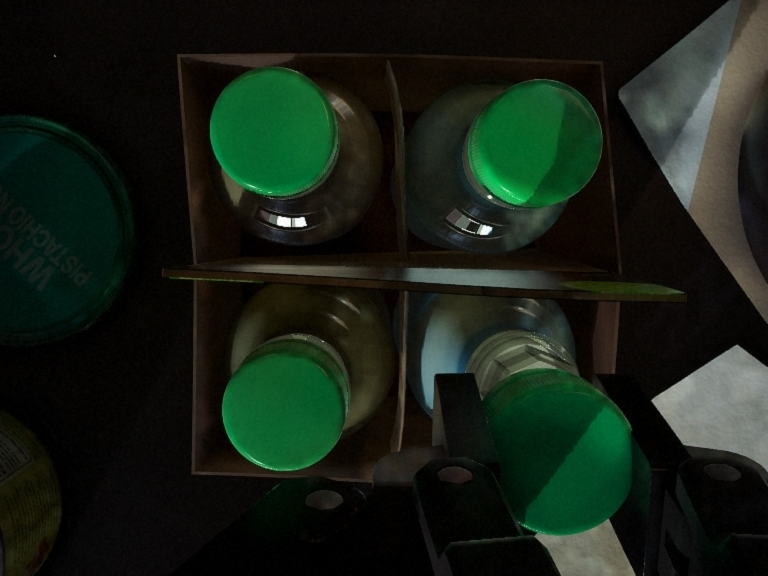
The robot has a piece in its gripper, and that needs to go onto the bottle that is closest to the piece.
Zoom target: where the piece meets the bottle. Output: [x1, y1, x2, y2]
[400, 296, 680, 576]
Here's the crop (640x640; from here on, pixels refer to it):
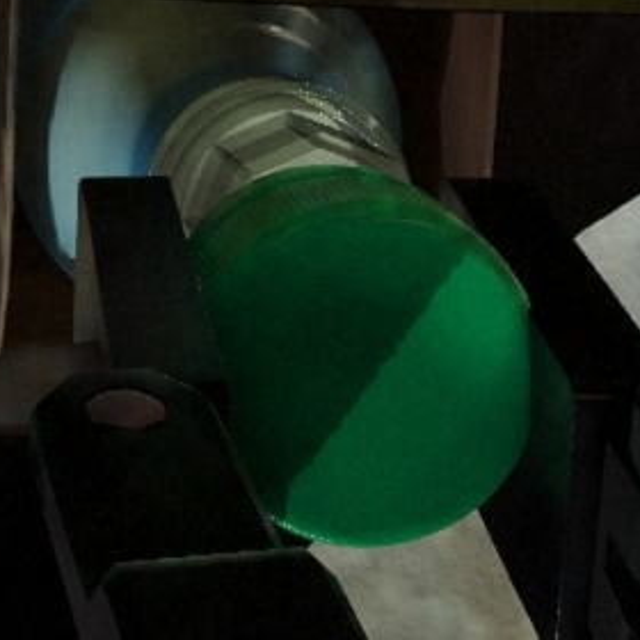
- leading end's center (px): [320, 320]
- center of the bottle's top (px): [320, 246]
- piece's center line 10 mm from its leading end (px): [346, 350]
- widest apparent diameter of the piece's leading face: 316 px
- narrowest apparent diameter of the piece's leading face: 309 px
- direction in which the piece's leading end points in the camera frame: [-0.02, -0.05, 1.00]
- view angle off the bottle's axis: 15.9 degrees
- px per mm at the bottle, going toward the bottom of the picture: 11.0
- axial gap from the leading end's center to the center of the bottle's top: 22.6 mm
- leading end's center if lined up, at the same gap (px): [378, 301]
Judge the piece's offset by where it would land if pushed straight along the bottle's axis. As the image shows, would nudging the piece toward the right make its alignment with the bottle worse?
No
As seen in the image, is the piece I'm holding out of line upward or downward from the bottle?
downward
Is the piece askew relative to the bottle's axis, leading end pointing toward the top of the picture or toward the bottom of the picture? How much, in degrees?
down, 0.6 degrees
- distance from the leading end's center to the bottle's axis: 4.9 mm
